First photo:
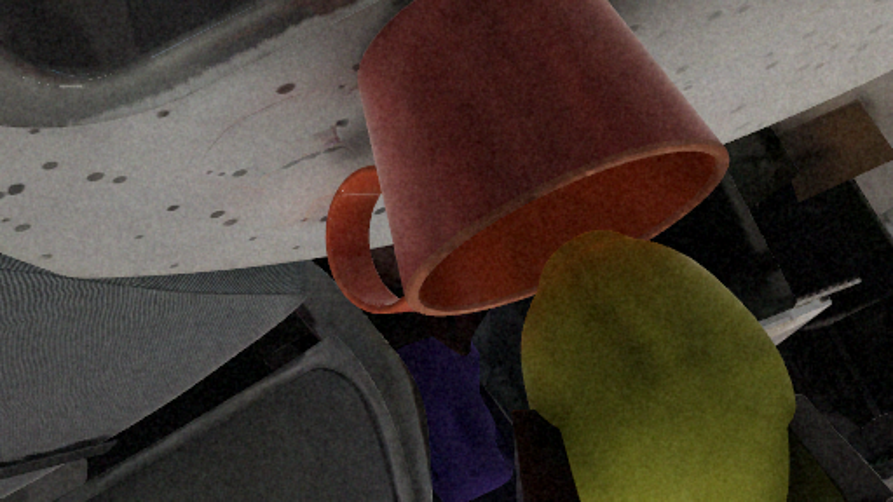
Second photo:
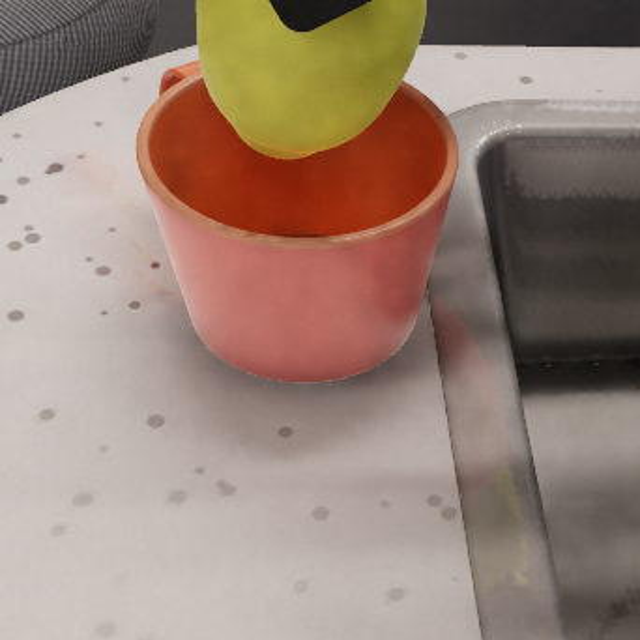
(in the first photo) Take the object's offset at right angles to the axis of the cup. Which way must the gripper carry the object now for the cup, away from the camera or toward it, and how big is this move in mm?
Toward the camera, 4 mm.
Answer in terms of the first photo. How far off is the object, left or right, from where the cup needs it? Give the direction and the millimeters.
1 mm right
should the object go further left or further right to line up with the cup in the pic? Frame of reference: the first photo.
further left
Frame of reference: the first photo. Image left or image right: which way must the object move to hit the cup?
Image left
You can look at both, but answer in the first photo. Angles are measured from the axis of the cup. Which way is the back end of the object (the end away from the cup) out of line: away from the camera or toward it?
Toward it
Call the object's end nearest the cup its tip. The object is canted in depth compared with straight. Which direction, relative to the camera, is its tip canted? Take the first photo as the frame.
Away from the camera
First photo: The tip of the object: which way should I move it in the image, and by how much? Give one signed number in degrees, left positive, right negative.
-2°
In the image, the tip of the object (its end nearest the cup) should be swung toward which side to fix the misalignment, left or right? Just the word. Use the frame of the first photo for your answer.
right
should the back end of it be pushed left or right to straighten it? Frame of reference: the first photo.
left
